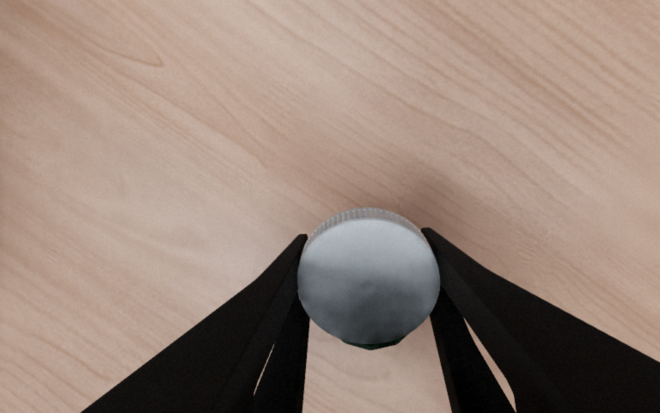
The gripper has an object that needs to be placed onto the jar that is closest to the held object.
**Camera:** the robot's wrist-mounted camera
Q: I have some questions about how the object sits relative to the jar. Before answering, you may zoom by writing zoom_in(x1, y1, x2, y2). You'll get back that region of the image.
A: zoom_in(250, 110, 530, 390)
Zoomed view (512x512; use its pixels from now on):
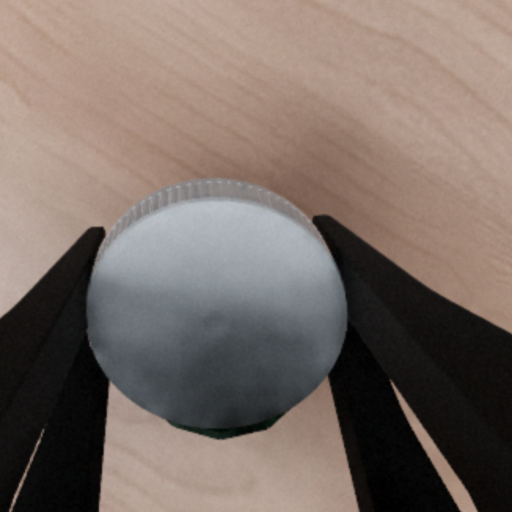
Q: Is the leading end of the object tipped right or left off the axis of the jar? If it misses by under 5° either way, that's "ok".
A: ok
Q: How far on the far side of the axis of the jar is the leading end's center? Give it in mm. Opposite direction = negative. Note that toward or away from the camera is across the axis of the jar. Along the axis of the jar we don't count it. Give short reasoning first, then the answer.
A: Leading end at (211, 293), jar at (220, 348)
Gap along the axis ≈ 7.4 mm
Pushed straight on, it lands at (209, 281)
Its miss has a component of 68.4 px to the near side
Scale that way ≈ 5.34 px/mm
Offset = 68.4 / 5.34 = 12.8 mm
So: -12.8
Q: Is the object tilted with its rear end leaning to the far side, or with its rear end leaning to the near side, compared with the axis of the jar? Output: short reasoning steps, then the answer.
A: Leading end at (211, 293)
10 mm back along its center line: (215, 326)
If it were straight, that would be at (216, 312)
The difference has a component of 14.0 px to the far side
At about 6.43 px/mm, that's 14.0 / 6.43 = 2.2 mm
Its rear end leans asin(2.2 / 10) = 13° that way, so its leading end points to the near side
So: Far side
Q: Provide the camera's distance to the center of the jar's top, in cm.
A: 11.0 cm
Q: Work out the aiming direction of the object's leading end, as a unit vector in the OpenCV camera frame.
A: [0.06, -0.31, 0.95]
